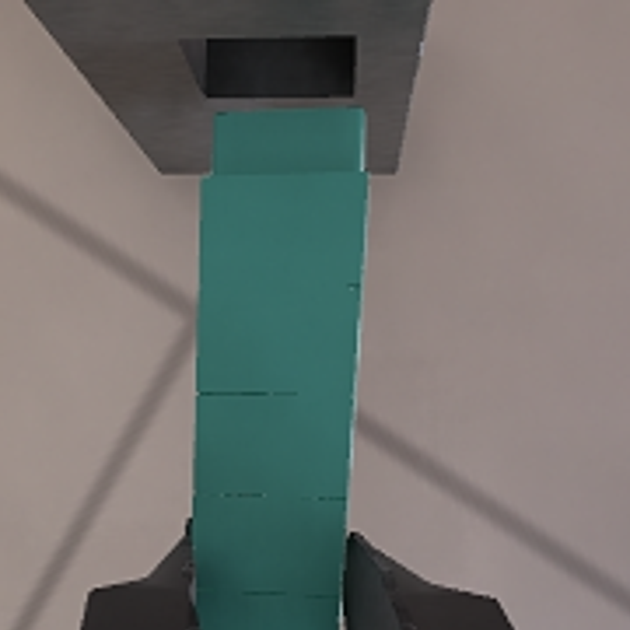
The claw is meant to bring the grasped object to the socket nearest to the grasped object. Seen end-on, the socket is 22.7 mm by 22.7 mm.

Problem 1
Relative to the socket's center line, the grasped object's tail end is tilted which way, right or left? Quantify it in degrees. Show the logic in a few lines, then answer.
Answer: Leading end at [293, 135]
50 mm back along its center line: [275, 518]
If it were straight, that would be at [270, 517]
The difference has a component of 4.3 px right
At about 6.82 px/mm, that's 4.3 / 6.82 = 0.6 mm
Its tail end leans asin(0.6 / 50) = 1° that way, so its leading end points left
Final answer: right, 1°
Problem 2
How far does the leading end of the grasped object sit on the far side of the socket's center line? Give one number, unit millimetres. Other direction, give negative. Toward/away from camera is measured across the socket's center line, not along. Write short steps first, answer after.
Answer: Leading end at [293, 135], socket at [272, 70]
Gap along the axis ≈ 10.1 mm
Pushed straight in, it lands at [298, 45]
Its miss has a component of 25.3 px towards the camera
Scale that way ≈ 2.85 px/mm
Offset = 25.3 / 2.85 = 8.9 mm
Final answer: -8.9
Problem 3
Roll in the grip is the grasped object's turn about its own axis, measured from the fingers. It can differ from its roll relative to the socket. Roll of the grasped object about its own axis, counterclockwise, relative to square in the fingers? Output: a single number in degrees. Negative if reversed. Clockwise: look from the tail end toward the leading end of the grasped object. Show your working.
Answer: Across its leading end, its midline runs from [223, 137] to [365, 132]
Square in the fingers, that would run from [223, 132] to [364, 137]
So it's rolled about 10° counterclockwise
Final answer: 10
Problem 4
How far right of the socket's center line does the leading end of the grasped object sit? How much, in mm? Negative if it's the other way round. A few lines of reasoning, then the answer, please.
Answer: Leading end at [293, 135], socket at [272, 70]
Gap along the axis ≈ 10.1 mm
Pushed straight in, it lands at [298, 45]
Its miss has a component of 24.9 px right
Scale that way ≈ 7.51 px/mm
Offset = 24.9 / 7.51 = 3.3 mm
Final answer: 3.3
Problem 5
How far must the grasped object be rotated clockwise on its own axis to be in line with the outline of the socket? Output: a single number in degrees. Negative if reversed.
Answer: 1
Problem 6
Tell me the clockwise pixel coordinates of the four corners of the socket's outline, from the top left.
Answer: [176, 39], [356, 35], [355, 97], [204, 99]
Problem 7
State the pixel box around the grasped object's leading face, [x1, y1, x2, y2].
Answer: [212, 104, 365, 160]
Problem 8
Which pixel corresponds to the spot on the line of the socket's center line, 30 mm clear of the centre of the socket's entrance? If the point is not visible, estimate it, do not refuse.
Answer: [260, 304]
